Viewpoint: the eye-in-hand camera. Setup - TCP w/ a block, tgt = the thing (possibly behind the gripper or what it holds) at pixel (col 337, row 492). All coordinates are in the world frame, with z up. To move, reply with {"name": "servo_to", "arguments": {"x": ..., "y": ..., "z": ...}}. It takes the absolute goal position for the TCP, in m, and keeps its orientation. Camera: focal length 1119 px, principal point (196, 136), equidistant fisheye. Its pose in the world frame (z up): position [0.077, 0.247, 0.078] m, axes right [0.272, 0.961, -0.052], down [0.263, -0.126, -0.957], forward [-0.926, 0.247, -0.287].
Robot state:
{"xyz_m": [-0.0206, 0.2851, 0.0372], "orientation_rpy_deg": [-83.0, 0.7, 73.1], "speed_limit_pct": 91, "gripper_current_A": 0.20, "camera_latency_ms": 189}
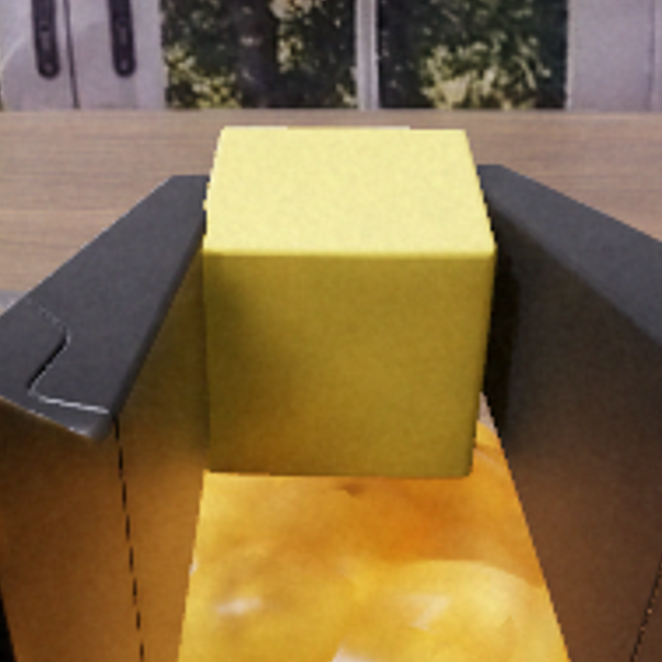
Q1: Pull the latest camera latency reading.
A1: 189 ms

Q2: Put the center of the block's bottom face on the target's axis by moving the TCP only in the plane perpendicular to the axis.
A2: {"name": "servo_to", "arguments": {"x": -0.0180, "y": 0.2839, "z": 0.0372}}

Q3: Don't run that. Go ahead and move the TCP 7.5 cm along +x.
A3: {"name": "servo_to", "arguments": {"x": 0.0544, "y": 0.2851, "z": 0.0372}}
